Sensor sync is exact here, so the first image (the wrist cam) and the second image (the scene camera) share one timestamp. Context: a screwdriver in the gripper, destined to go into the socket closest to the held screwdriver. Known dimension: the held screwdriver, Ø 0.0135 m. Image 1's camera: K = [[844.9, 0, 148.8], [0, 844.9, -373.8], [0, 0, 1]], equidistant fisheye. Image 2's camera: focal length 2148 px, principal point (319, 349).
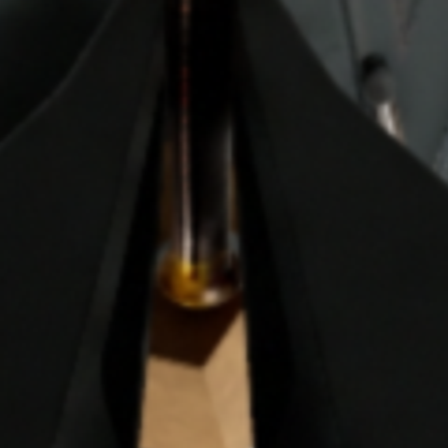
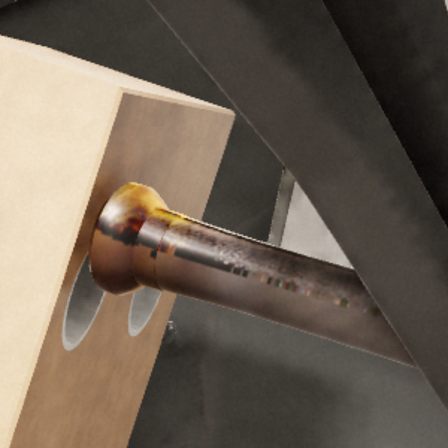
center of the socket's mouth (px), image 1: (200, 256)
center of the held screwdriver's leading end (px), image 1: (200, 281)
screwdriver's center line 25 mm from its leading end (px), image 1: (200, 178)
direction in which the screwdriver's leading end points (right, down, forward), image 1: [0.03, 0.99, 0.11]
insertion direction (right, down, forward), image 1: [0.19, 0.98, -0.05]
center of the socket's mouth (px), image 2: (89, 288)
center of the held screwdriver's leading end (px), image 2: (110, 234)
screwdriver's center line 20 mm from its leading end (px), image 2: (256, 278)
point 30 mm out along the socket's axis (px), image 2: (317, 369)
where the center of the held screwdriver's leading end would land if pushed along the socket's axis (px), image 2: (99, 230)
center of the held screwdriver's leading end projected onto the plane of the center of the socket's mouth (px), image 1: (202, 287)
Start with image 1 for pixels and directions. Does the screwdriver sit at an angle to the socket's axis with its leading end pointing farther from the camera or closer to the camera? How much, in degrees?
10 degrees farther
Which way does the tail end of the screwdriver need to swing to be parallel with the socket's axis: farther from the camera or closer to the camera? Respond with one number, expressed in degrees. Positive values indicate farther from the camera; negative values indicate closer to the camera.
10
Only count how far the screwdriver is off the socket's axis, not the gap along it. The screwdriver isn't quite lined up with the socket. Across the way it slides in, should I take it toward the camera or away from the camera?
away
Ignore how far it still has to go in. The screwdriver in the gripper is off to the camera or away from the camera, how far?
To the camera, 8.6 mm.
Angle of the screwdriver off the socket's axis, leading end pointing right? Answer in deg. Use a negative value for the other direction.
-8
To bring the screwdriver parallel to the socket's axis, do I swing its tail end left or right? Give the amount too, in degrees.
8 degrees left
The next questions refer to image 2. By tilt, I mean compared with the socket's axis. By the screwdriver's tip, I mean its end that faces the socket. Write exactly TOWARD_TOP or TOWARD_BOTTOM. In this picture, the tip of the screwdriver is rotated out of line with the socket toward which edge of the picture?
TOWARD_BOTTOM
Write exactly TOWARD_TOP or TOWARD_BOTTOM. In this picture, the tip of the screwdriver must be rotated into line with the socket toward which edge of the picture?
TOWARD_TOP
